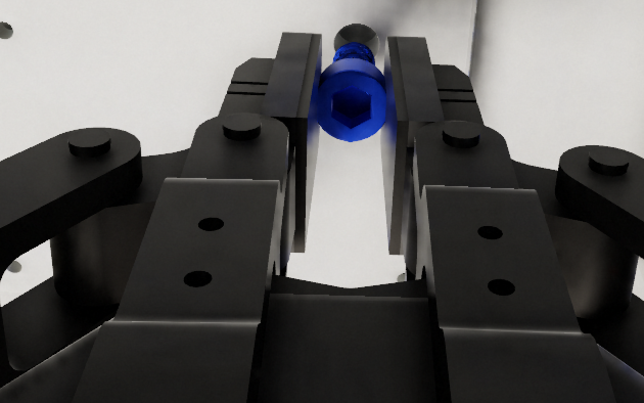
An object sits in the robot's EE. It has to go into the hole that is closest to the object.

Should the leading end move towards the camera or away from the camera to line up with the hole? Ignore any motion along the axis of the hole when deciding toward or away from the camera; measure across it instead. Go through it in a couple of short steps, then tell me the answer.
Leading end at (354, 61), hole at (356, 44)
Gap along the axis ≈ 3.1 mm
Pushed straight in, it lands at (354, 54)
Its miss has a component of 9.9 px away from the camera
Scale that way ≈ 4.43 px/mm
Offset = 9.9 / 4.43 = 2.2 mm
Final answer: Towards

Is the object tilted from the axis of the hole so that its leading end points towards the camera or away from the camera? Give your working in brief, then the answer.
Leading end at (354, 61)
20 mm back along its center line: (352, 92)
If it were straight, that would be at (350, 115)
The difference has a component of 21.8 px towards the camera
At about 4.82 px/mm, that's 21.8 / 4.82 = 4.5 mm
Its rear end leans asin(4.5 / 20) = 13° that way, so its leading end points away from the camera
Final answer: Away

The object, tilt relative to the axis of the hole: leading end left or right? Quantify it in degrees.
0°
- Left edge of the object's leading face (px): (333, 60)
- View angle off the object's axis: 16°
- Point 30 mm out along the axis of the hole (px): (352, 126)
